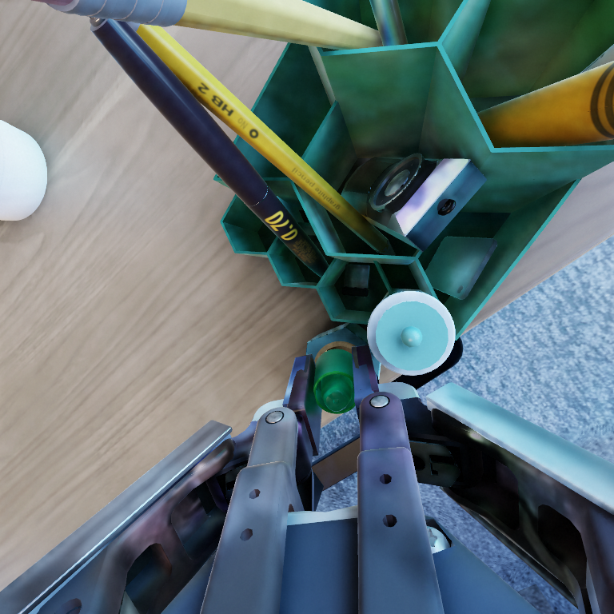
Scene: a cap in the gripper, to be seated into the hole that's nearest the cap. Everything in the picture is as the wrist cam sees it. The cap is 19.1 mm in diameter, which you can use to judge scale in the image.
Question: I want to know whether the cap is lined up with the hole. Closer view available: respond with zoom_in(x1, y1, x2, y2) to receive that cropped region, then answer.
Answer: zoom_in(290, 310, 410, 430)
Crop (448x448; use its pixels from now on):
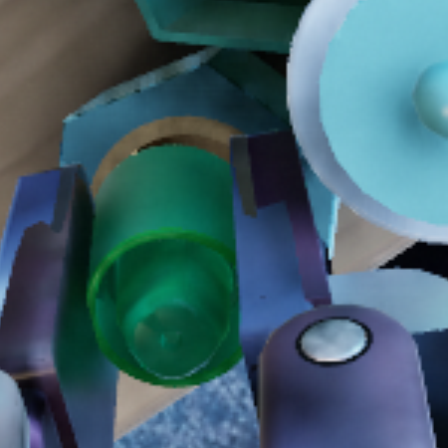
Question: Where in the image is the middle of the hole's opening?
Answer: (189, 220)
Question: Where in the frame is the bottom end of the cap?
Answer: (175, 222)
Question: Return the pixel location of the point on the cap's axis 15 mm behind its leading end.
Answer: (173, 283)
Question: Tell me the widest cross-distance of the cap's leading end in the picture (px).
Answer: 168 px
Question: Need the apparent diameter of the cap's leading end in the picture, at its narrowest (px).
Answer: 154 px
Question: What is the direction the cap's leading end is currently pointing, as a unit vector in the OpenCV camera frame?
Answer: [0.09, -0.25, 0.96]
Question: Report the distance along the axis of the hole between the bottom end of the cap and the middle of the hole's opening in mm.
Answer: 11.4 mm
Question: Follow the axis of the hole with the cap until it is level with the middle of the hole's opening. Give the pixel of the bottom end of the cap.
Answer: (190, 199)
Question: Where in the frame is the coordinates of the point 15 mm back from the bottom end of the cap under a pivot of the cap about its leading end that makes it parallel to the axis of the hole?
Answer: (151, 258)
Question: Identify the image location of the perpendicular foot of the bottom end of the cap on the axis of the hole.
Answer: (173, 244)
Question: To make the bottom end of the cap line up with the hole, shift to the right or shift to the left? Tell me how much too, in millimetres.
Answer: left, 0.2 mm
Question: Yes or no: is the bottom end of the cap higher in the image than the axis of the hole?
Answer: yes
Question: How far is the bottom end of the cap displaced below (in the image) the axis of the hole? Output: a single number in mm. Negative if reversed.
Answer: -2.6
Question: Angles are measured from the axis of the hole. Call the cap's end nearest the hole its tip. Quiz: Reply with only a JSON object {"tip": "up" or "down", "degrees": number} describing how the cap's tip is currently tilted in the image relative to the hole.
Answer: {"tip": "up", "degrees": 10}
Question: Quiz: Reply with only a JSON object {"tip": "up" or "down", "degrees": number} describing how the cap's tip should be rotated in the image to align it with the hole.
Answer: {"tip": "down", "degrees": 10}
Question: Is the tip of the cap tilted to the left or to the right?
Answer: The tip is tilted to the left.
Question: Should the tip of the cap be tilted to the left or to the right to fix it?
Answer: The tip should be tilted to the right.
